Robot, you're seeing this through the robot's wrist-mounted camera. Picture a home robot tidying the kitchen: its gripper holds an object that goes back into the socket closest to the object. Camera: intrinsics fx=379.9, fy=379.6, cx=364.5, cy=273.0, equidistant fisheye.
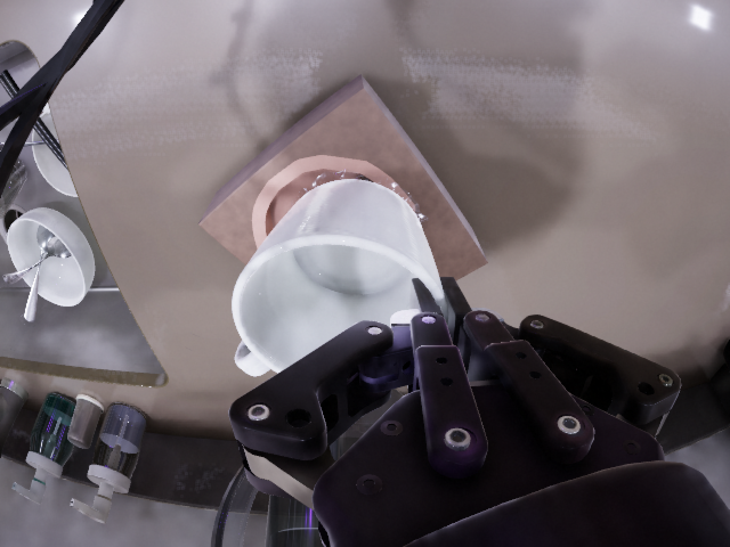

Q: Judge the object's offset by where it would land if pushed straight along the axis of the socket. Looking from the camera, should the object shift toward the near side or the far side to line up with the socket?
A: Far side

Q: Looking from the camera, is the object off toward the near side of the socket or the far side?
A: Near side

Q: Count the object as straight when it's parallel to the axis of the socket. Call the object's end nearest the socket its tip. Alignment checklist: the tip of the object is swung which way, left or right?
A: right

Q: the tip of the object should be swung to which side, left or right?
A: left

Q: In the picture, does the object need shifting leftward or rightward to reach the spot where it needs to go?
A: It needs shifting leftward.

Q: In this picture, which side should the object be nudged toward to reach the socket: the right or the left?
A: It should be nudged toward the left.

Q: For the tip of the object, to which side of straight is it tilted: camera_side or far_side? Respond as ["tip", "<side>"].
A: ["tip", "far_side"]
